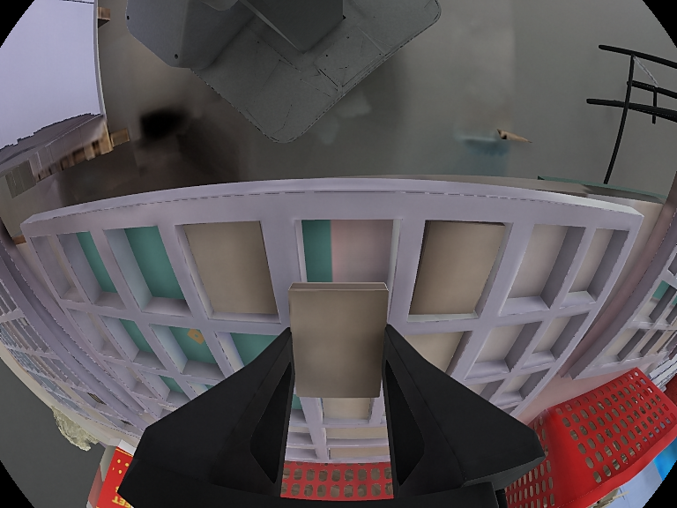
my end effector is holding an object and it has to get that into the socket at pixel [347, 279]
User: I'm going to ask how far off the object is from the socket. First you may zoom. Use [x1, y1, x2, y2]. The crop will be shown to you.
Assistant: [200, 160, 480, 440]
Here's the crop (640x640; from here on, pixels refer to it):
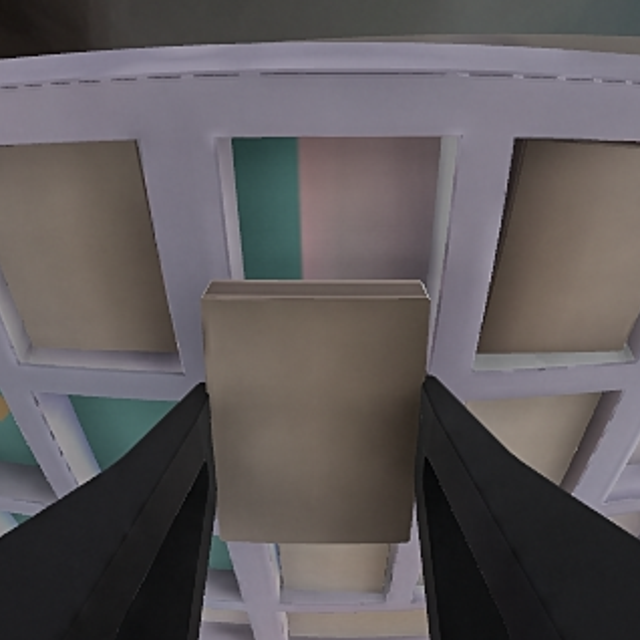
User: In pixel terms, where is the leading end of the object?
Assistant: (315, 409)
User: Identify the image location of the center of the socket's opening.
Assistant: (336, 273)
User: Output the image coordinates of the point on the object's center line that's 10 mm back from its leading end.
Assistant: (315, 437)
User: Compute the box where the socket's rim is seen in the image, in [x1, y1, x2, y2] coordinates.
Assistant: [214, 135, 459, 375]
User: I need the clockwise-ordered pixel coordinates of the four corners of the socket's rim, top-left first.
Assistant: (214, 136), (459, 135), (428, 375), (242, 375)
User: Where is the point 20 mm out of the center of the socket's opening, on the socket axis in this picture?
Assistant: (338, 349)
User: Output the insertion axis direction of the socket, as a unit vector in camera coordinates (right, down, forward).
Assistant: [0.02, -0.54, 0.84]
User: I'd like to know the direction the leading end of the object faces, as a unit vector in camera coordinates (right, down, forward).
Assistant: [0.01, -0.21, 0.98]
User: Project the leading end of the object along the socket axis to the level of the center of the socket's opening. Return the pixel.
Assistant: (316, 353)
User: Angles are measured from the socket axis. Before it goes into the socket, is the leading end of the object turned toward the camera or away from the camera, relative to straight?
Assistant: away
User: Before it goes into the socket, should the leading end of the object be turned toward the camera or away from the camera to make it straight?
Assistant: toward
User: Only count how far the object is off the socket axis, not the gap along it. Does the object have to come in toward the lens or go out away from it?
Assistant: in
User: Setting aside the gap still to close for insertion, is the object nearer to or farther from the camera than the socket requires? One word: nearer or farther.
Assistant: farther
